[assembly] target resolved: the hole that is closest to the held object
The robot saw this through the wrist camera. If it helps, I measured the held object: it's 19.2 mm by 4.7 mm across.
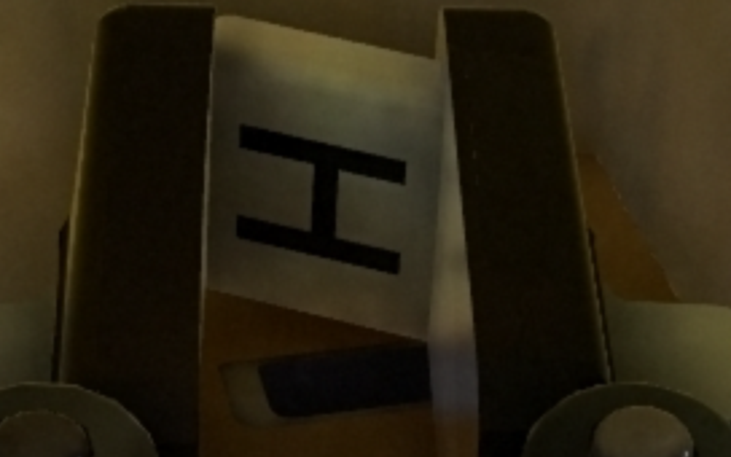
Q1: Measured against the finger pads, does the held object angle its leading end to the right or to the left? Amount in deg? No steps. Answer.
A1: 0°
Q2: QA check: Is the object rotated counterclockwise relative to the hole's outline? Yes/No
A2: No
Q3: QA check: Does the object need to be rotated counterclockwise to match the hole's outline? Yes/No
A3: Yes
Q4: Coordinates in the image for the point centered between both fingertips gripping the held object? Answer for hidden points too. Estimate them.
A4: [320, 124]
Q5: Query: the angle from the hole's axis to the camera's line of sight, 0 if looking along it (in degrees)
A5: 54°
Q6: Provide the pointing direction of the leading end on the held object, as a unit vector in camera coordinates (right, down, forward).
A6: [-0.09, 0.90, 0.43]
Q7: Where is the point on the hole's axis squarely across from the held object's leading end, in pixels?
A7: [419, 305]
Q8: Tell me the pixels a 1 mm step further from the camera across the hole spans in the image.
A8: 9.0
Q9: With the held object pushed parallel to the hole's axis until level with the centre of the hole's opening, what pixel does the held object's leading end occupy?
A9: [320, 370]
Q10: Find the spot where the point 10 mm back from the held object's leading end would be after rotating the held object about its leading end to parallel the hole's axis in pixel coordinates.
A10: [329, 170]
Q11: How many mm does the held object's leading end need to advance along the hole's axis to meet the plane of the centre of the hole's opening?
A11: 5.5 mm
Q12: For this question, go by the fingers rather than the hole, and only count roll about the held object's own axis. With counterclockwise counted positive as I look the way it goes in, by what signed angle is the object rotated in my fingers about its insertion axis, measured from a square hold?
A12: -21°
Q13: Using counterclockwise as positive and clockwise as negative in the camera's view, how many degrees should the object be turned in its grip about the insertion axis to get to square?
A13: +21°
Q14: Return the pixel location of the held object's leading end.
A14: [323, 300]
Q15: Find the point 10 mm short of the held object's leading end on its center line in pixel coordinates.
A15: [330, 176]
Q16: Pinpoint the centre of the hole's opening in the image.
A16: [415, 374]
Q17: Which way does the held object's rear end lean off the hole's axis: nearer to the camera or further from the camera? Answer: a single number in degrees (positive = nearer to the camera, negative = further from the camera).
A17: +4
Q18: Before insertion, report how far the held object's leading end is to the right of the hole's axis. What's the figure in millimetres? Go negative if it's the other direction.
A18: -6.4
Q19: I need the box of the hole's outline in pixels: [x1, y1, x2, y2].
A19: [255, 330, 574, 420]
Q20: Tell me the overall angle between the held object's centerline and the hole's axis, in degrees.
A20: 4°
